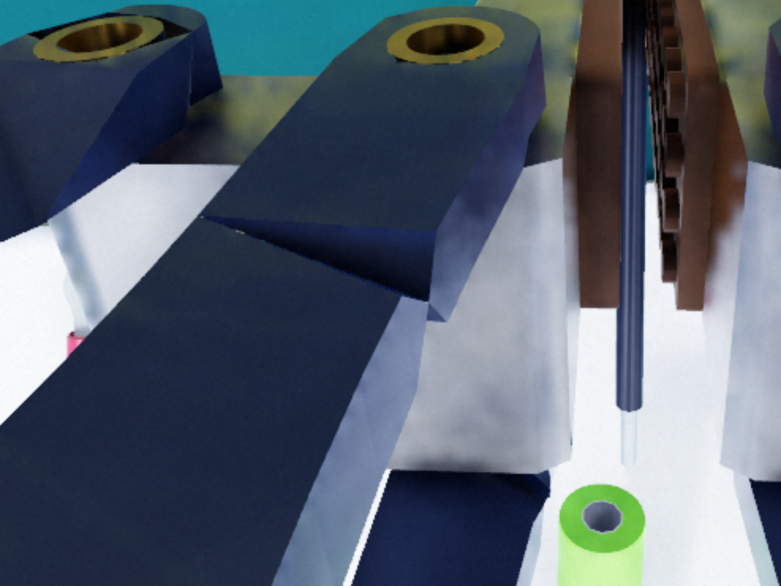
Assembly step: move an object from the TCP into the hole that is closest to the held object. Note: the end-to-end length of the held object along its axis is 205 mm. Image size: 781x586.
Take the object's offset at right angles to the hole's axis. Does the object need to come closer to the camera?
No.
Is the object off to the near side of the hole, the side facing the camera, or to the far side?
near
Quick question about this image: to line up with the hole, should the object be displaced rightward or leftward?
It should be displaced leftward.
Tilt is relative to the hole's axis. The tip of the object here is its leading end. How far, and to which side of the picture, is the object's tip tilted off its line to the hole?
2° to the right
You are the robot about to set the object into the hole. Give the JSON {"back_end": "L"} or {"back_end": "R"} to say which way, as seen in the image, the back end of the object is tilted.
{"back_end": "L"}
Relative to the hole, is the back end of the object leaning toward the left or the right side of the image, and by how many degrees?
Toward the left side, 2 degrees
